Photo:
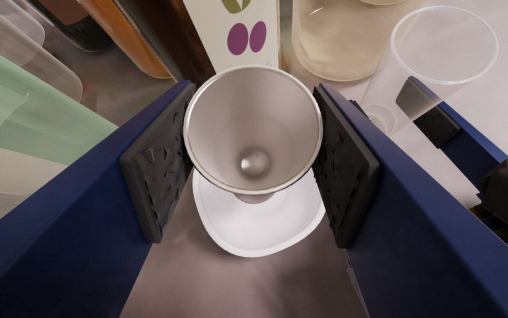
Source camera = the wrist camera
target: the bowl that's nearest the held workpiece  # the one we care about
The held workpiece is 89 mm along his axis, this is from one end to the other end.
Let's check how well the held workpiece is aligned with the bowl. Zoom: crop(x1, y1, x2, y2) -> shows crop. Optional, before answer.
crop(130, 30, 390, 290)
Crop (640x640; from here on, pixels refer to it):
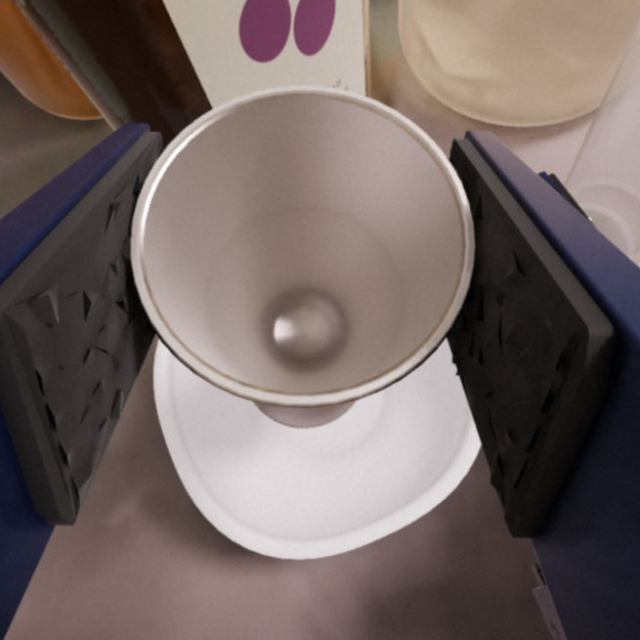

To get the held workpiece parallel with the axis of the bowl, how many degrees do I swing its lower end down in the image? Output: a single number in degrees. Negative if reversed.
1

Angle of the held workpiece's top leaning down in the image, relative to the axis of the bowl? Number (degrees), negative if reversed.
1

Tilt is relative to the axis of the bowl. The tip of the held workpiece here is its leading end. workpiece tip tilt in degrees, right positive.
-8

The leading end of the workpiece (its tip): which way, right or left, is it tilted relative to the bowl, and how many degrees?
Left, 8°

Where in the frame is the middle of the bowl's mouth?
(312, 377)

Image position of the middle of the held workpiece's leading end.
(304, 364)

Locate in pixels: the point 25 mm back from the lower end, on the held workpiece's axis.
(305, 346)

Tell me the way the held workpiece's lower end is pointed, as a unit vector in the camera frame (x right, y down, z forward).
[-0.01, 0.26, 0.97]

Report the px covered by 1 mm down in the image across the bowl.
3.2

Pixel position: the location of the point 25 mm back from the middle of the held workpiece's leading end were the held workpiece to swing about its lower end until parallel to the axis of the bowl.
(290, 344)

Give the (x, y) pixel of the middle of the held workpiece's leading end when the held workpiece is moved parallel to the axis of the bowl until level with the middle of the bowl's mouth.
(313, 377)
